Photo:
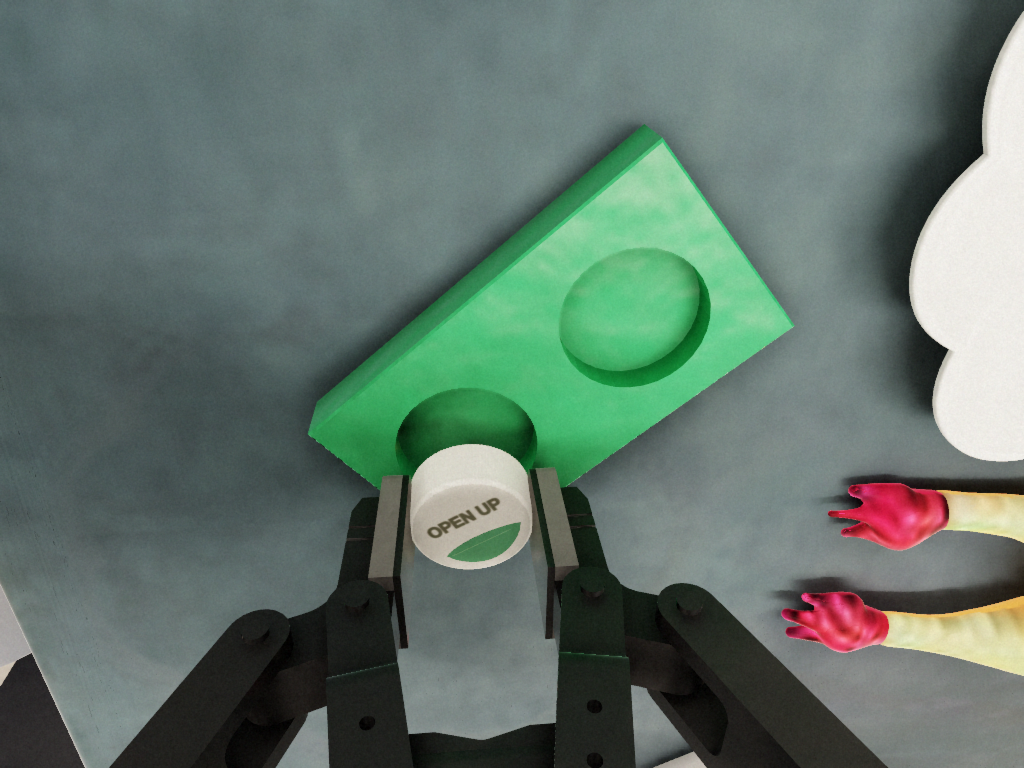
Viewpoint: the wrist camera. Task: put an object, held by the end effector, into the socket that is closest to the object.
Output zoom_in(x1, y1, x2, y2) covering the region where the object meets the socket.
zoom_in(290, 340, 570, 620)
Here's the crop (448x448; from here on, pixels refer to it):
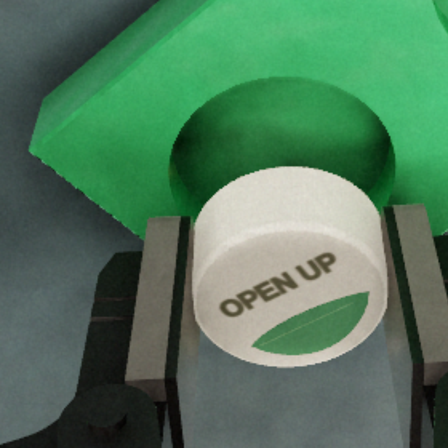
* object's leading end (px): (288, 240)
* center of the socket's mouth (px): (283, 173)
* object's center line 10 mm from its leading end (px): (290, 283)
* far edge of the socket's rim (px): (287, 261)
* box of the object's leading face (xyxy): [192, 165, 382, 309]
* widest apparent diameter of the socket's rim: 227 px
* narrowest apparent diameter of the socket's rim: 184 px
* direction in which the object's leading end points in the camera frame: [-0.08, -0.55, 0.83]
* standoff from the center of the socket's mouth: 3 mm
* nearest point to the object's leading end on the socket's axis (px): (283, 185)
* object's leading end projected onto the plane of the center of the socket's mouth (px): (287, 228)
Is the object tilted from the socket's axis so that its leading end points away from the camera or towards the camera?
towards
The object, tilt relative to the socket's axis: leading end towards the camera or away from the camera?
towards
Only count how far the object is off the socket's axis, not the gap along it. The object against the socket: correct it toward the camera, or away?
toward the camera
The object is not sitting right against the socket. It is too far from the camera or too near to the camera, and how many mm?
Too far from the camera, by 11 mm.
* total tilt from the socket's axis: 3.2°
